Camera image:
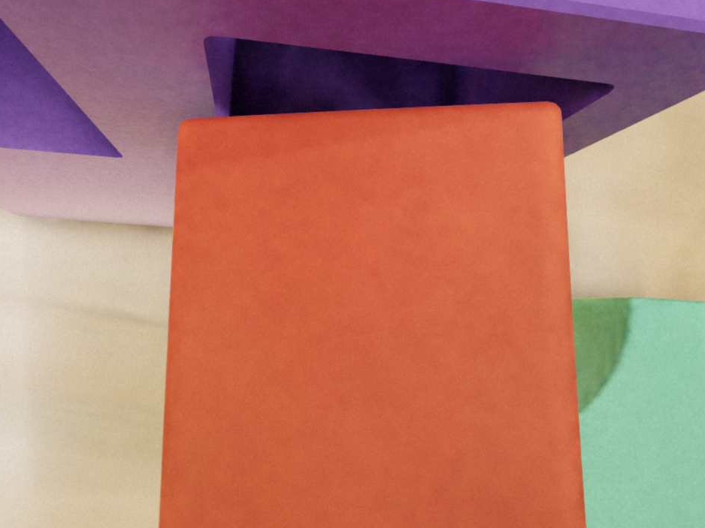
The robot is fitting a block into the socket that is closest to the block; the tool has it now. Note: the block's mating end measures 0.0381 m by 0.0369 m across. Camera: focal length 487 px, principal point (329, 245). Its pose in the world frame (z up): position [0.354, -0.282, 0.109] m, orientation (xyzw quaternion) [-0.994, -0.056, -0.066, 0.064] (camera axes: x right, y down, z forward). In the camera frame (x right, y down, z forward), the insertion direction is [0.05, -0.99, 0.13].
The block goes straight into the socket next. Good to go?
Not yet. Twist the block 16° clockwise, as seen from its tail end. Then guide it straight in.
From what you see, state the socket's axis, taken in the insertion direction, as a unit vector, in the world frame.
[-0.06, 1.00, 0.00]
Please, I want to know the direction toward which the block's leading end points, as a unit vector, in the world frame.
[-0.09, 1.00, -0.02]
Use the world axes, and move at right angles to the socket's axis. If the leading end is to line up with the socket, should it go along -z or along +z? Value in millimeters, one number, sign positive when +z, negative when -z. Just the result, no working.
0.3
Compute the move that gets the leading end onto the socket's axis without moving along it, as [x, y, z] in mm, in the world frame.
[0.1, 0.0, 0.3]
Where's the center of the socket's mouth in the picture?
(370, 137)
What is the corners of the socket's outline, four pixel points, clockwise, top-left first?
(197, 32), (621, 85), (452, 186), (226, 167)
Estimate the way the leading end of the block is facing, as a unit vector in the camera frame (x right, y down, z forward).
[0.01, -0.99, 0.14]
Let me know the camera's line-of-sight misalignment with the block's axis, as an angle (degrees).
72°
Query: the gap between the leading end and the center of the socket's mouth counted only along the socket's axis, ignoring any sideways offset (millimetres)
3.8 mm
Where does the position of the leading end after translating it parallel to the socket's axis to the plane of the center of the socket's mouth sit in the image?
(369, 138)
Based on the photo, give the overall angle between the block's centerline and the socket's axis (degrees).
2°
